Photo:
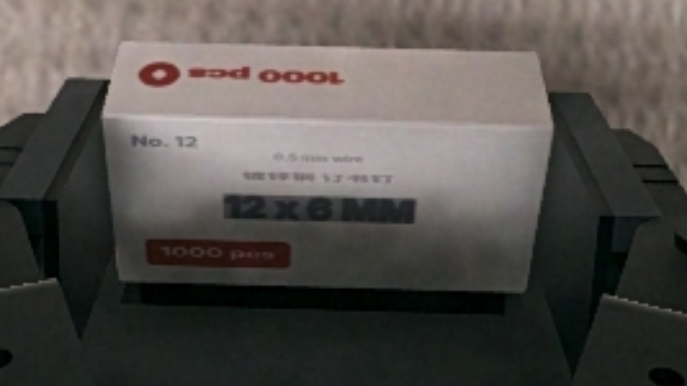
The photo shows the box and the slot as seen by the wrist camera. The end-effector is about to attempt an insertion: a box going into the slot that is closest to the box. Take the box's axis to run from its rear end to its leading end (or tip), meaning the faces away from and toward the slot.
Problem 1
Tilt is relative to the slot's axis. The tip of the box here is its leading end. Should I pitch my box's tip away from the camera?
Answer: No.
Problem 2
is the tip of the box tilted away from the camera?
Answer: yes
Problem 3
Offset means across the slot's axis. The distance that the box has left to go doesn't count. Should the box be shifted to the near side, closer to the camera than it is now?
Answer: No
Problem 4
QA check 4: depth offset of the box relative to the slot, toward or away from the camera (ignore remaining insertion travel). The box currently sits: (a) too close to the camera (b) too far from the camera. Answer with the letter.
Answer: a
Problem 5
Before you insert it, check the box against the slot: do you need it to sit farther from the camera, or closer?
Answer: Farther
